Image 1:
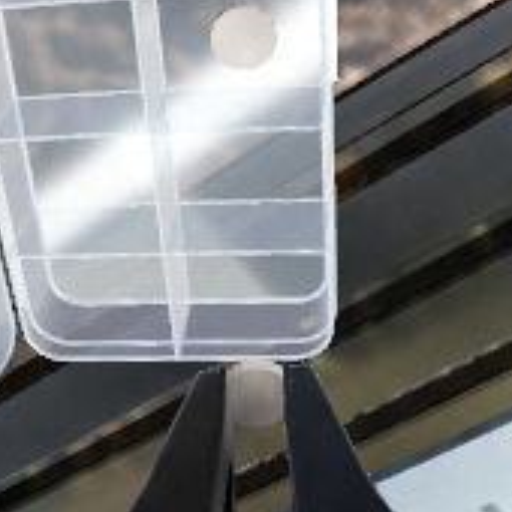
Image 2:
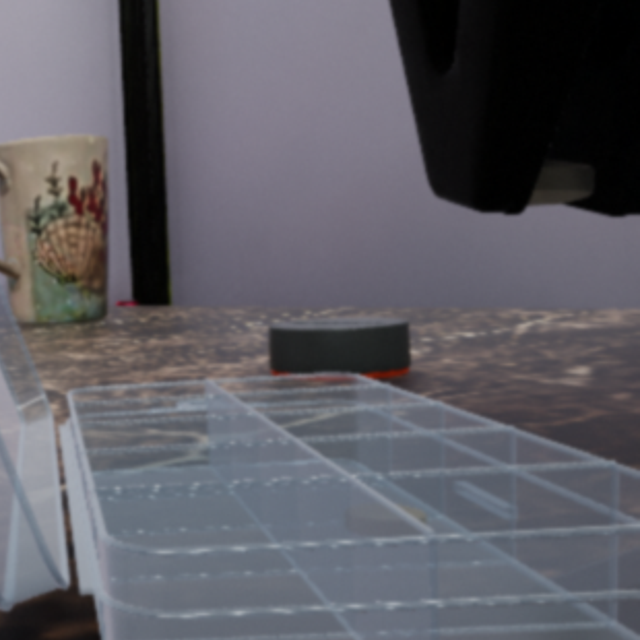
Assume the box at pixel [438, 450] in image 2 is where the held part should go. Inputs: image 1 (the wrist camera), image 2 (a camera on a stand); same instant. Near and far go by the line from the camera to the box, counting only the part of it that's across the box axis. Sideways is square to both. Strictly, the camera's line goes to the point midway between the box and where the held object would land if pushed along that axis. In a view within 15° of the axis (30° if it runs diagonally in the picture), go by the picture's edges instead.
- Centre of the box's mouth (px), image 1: (241, 193)
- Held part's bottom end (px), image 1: (256, 383)
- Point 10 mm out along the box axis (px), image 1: (237, 221)
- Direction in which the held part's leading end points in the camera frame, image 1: [0.00, -0.59, 0.81]
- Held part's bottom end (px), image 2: (529, 205)
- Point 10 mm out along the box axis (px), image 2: (436, 375)
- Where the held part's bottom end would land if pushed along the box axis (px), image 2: (534, 480)
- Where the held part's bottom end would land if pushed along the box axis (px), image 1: (265, 278)
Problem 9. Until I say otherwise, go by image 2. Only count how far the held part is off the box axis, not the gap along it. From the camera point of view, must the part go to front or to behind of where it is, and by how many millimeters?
To behind, 15 mm
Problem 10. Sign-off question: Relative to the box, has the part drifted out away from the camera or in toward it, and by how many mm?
In toward the camera, 15 mm
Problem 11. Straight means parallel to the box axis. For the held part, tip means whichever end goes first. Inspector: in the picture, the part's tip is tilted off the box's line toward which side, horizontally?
Left
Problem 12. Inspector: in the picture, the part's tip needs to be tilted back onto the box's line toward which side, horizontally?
Right
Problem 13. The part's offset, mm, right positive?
10 mm
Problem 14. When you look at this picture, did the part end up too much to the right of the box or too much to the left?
right
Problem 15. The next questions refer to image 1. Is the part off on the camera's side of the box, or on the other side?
the other side
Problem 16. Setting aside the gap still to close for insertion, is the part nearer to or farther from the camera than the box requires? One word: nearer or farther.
farther
